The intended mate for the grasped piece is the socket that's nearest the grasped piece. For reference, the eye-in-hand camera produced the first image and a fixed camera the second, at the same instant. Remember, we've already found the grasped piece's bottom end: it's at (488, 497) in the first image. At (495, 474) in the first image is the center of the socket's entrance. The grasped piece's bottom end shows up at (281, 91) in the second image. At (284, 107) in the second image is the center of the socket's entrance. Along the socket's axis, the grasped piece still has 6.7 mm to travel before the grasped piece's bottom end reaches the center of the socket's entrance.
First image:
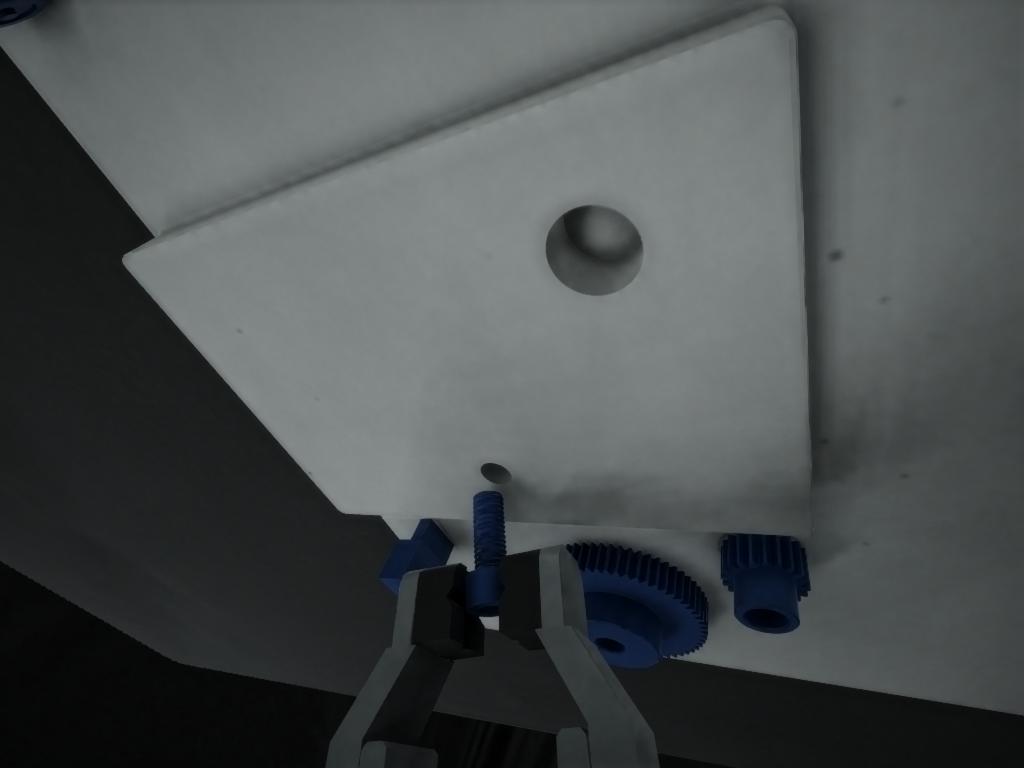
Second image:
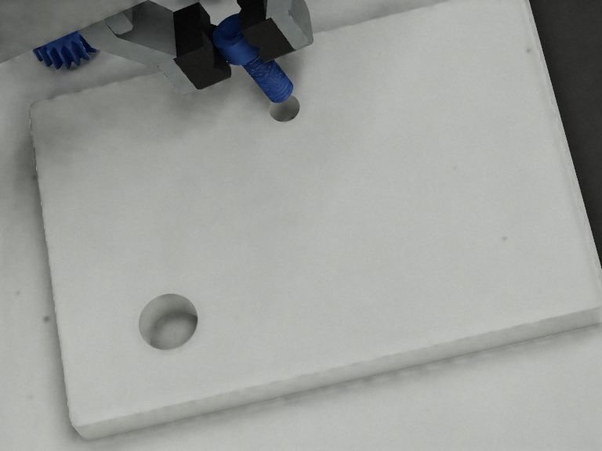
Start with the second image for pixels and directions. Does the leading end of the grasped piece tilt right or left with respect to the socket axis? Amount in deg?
15° right
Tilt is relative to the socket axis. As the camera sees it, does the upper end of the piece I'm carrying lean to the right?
No
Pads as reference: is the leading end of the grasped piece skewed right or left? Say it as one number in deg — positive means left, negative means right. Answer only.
-3
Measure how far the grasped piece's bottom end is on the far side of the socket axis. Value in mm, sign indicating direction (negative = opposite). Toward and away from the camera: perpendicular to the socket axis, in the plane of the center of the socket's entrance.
+1.5
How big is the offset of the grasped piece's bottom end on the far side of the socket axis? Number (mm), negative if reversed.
+1.5
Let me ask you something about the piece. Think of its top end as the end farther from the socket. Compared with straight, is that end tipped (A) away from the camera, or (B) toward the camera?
A
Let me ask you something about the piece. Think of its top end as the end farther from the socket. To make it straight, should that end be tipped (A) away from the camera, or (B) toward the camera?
B
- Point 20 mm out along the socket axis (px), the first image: (470, 536)
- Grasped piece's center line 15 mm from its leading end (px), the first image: (491, 552)
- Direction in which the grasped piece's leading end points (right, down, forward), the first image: [-0.08, -0.78, 0.63]
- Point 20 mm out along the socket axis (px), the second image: (272, 74)
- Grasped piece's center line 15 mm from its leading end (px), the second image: (255, 60)
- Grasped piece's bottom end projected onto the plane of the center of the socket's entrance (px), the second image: (285, 102)
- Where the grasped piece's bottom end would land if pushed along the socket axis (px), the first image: (496, 478)
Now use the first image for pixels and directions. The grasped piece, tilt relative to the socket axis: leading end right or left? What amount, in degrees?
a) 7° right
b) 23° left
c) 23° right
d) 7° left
b
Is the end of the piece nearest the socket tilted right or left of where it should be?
left
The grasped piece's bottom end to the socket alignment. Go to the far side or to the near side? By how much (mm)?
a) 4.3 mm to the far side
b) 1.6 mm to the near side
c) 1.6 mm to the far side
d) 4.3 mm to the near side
b
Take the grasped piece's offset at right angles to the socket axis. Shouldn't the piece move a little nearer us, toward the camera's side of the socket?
Yes
